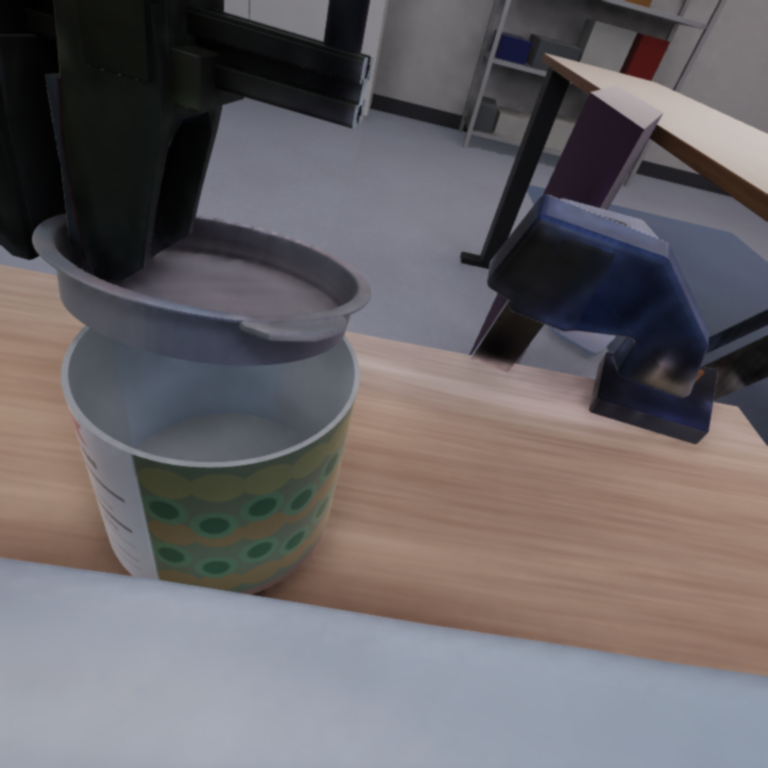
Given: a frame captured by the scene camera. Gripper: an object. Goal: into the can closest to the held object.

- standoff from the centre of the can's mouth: 10 mm
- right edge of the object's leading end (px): (343, 317)
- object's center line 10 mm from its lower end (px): (221, 257)
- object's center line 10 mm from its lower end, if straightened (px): (215, 260)
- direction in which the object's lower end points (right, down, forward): [-0.25, 0.85, 0.46]
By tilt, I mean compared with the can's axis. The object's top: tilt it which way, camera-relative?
Toward the camera.
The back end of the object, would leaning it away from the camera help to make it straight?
No
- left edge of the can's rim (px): (69, 357)
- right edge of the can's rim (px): (353, 357)
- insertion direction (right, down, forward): [-0.20, 0.74, 0.64]
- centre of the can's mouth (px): (223, 357)
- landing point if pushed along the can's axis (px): (217, 337)
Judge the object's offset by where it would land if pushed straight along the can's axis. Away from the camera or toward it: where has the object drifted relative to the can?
Away from it
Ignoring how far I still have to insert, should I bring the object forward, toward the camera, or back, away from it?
I should bring it forward.
